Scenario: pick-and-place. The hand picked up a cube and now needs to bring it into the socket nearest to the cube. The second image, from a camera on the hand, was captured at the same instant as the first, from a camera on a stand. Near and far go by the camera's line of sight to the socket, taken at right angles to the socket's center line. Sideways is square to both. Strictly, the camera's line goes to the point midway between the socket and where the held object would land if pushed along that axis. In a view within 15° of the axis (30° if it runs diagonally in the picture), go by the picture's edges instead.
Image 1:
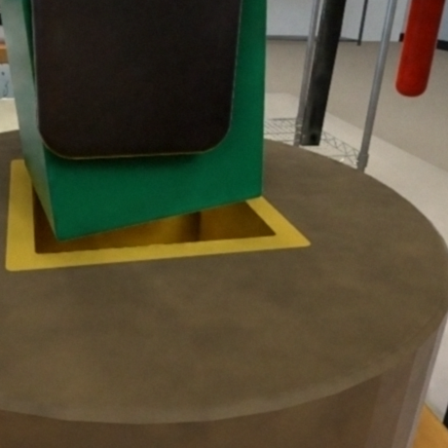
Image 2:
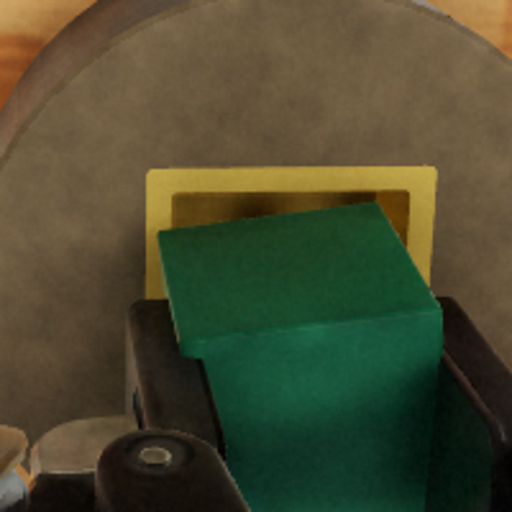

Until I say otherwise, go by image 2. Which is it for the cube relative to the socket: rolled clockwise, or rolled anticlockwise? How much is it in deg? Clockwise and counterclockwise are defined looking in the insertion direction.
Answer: 7° anticlockwise

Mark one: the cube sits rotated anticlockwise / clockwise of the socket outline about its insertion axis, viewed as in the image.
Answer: anticlockwise

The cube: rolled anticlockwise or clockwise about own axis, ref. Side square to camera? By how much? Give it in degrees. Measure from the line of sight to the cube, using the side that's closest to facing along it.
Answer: 13° clockwise

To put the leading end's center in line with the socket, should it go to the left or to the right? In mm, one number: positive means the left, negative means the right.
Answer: -1.9

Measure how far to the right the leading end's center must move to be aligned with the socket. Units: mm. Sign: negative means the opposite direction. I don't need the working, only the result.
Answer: +1.9

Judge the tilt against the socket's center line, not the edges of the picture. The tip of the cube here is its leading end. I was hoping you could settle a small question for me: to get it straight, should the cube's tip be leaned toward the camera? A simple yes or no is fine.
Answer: No

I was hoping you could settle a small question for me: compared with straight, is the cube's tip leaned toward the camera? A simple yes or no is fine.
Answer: Yes
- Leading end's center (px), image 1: (132, 181)
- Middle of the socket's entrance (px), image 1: (138, 195)
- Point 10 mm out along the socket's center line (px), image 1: (140, 133)
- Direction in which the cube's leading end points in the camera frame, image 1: [0.05, 0.92, 0.38]
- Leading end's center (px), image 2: (275, 312)
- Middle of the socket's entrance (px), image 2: (286, 302)
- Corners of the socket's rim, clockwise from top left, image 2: (171, 192), (410, 190), (396, 408), (167, 411)
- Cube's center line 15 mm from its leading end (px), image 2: (296, 371)
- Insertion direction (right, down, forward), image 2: [-0.02, -0.26, 0.97]
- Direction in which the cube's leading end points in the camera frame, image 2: [-0.02, -0.35, 0.94]
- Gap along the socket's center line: 1.7 mm
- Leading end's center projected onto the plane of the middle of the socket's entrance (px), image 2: (273, 307)
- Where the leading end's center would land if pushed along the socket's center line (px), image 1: (132, 191)

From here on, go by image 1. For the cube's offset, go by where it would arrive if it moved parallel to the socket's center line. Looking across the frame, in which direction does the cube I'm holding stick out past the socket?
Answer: To the left.

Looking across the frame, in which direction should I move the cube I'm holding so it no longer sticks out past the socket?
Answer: To the right.

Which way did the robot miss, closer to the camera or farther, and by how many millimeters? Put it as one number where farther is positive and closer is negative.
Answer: +1.6 mm
